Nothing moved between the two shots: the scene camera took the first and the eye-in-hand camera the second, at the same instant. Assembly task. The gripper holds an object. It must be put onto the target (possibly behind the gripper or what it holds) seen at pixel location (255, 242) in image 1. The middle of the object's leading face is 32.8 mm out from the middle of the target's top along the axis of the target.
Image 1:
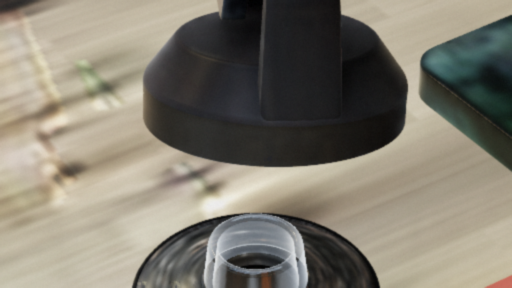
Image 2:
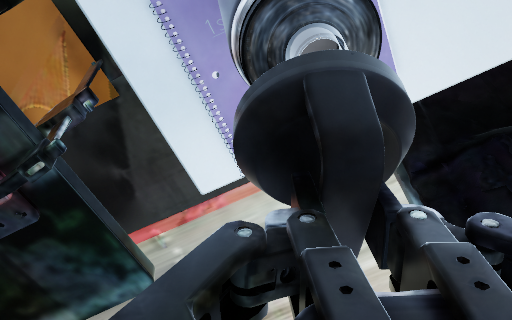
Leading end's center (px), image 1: (274, 116)
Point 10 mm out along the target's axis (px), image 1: (254, 216)
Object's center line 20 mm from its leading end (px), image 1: (275, 51)
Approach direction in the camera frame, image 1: [0.01, 0.80, 0.60]
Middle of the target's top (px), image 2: (322, 62)
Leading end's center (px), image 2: (319, 124)
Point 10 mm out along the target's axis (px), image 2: (327, 69)
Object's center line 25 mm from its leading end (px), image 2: (329, 165)
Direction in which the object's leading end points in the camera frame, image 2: [-0.06, -0.72, 0.69]
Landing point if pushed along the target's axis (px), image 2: (303, 95)
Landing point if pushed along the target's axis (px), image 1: (274, 203)

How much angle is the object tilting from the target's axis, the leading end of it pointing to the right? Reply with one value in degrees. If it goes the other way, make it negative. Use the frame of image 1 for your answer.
-1

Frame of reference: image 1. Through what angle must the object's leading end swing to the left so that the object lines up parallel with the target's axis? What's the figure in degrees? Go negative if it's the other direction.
-1

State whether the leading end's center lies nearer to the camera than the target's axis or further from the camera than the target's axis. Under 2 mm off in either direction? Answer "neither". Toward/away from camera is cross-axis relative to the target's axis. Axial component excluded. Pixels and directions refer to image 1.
Further

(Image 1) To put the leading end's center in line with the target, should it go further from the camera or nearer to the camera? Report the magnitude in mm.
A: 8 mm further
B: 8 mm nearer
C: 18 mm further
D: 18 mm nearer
D

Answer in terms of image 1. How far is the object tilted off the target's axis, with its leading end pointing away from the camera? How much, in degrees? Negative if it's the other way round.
-15

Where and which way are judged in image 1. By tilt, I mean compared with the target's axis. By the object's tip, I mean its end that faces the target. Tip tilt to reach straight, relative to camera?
15° away from the camera.

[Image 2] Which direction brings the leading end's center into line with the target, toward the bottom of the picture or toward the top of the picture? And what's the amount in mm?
17 mm up

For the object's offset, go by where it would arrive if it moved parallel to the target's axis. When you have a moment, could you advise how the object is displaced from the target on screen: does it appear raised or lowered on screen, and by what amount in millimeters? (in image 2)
Lowered, 17 mm
